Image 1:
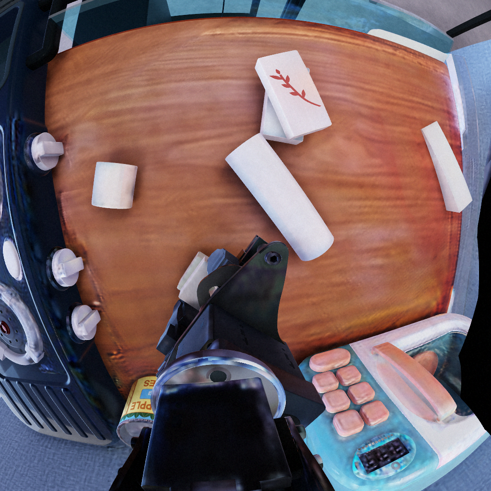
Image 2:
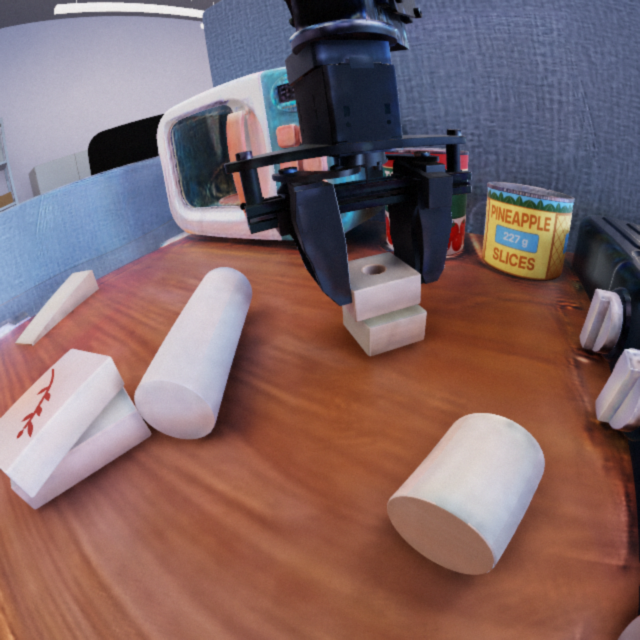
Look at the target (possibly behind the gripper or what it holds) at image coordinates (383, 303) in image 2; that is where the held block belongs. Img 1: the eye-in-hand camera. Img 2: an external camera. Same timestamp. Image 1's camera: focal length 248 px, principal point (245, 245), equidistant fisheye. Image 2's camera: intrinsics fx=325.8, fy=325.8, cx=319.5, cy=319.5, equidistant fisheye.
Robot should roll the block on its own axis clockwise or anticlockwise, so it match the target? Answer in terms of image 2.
anticlockwise
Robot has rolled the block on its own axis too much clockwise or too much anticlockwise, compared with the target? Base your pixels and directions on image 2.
clockwise
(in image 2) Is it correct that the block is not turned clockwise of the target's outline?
No
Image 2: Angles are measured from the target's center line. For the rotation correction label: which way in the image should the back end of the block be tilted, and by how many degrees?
Right, 3°
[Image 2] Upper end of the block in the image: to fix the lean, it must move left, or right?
right
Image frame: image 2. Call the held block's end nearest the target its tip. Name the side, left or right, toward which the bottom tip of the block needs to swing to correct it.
left
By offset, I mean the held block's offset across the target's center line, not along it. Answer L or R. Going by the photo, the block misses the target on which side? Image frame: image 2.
L
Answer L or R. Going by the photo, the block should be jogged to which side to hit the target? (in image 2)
R
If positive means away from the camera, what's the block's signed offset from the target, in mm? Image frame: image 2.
+1.7 mm
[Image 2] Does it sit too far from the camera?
Yes.
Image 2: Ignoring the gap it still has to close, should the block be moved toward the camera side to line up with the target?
Yes
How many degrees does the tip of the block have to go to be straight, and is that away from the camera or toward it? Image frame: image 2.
2°, toward the camera
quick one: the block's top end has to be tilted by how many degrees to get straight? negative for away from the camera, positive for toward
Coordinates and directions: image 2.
-2°
